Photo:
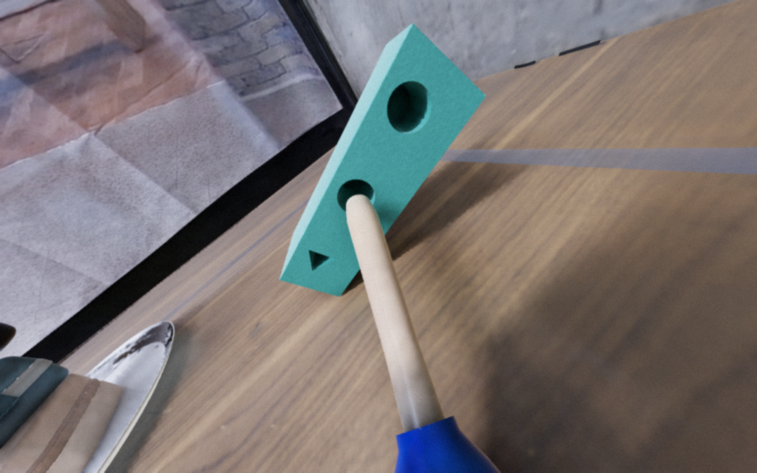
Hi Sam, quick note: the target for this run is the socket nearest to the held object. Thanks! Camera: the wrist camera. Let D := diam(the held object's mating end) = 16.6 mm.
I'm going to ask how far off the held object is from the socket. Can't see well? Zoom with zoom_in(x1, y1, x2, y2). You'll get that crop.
zoom_in(270, 160, 430, 320)
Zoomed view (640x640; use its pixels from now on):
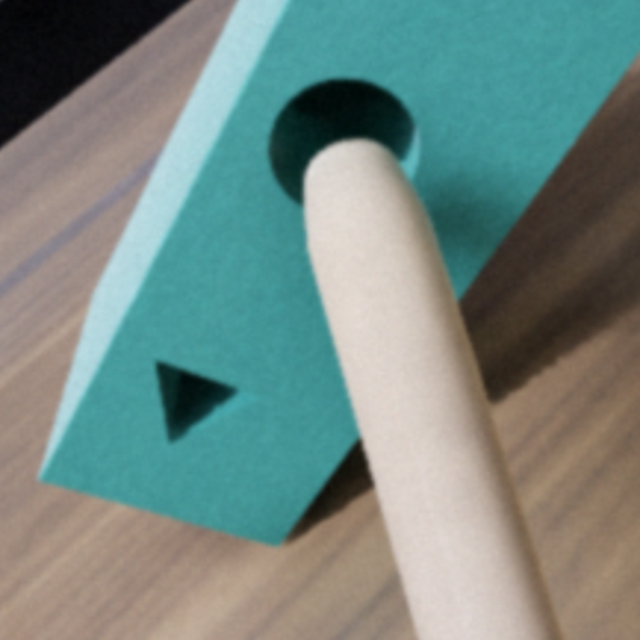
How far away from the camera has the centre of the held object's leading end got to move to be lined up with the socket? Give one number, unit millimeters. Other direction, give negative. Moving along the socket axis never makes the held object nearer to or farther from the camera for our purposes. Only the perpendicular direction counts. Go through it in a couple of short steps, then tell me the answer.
Leading end at (349,169), socket at (345,151)
Gap along the axis ≈ 6.0 mm
Pushed straight in, it lands at (346,151)
Its miss has a component of 0.4 px farther from the camera
Scale that way ≈ 6.18 px/mm
Offset = 0.4 / 6.18 = 0.1 mm
Answer: -0.1
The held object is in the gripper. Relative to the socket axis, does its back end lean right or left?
right
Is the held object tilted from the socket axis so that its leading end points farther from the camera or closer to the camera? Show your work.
If it were straight, the held object would be seen about 26° from end-on
It's seen about 40° from end-on
Its back end leans 40 - 26 = 14° farther from the camera, so its leading end points closer to the camera
Answer: closer
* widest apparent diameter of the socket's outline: 151 px
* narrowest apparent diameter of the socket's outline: 138 px
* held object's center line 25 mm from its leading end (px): (387,293)
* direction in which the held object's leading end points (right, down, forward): [-0.25, -0.72, 0.64]
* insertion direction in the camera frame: [-0.15, -0.57, 0.81]
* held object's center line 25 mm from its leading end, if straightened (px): (364,260)
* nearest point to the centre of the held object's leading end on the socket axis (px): (347,169)
